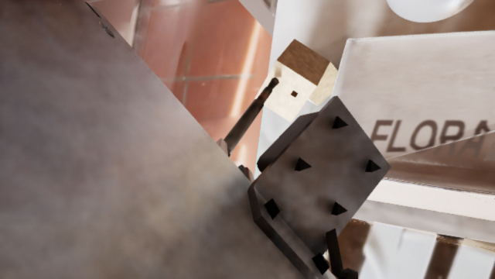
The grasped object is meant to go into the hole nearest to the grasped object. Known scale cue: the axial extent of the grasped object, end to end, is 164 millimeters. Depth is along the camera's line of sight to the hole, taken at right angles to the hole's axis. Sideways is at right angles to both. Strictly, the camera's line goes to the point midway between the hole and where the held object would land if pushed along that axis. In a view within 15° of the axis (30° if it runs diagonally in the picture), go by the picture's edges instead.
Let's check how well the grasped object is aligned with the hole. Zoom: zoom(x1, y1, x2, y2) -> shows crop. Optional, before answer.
zoom(200, 30, 300, 130)
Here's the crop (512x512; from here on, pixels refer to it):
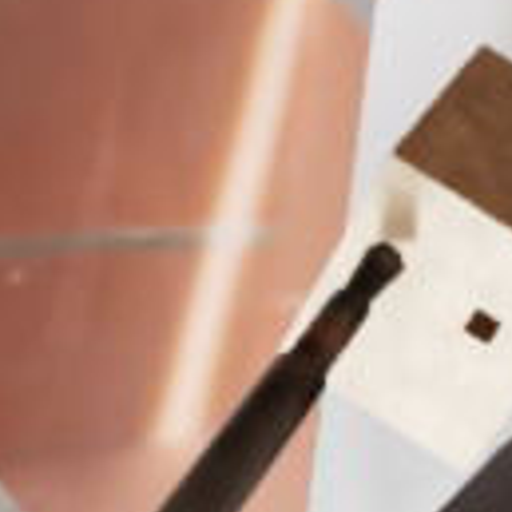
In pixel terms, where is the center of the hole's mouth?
(382, 262)
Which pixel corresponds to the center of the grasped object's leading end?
(382, 260)
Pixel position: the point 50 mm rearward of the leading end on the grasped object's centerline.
(291, 385)
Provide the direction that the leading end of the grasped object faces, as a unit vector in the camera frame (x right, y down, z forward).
[0.32, -0.49, 0.81]
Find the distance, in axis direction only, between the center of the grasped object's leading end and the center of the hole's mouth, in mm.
6 mm
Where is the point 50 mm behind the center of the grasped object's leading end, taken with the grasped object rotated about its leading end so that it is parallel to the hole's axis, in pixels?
(273, 404)
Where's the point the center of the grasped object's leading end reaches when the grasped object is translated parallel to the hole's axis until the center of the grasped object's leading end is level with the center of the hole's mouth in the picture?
(393, 245)
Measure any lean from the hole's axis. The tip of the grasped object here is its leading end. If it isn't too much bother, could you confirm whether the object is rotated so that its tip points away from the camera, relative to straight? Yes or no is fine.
Yes
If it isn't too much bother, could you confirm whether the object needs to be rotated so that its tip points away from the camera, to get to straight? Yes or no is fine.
No
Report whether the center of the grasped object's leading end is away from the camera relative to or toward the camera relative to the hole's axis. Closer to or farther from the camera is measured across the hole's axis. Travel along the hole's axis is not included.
toward
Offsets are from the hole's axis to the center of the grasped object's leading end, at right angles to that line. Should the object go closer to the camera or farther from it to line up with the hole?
Farther
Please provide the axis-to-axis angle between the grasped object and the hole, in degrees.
5 degrees
